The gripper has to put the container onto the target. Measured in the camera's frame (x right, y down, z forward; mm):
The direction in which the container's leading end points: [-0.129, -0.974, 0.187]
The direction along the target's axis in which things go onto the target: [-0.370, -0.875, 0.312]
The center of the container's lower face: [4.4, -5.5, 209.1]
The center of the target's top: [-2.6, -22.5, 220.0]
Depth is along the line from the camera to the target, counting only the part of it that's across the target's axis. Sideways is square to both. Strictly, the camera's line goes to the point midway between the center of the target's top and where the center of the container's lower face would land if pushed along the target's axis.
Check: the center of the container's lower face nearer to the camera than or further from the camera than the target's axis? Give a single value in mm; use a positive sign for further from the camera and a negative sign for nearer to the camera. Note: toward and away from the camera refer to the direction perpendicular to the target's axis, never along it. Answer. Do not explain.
-5
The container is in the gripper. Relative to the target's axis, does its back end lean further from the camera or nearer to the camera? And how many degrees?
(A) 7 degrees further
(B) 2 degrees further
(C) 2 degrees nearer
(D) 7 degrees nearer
A
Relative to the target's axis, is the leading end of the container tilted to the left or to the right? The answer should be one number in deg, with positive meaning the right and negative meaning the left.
15
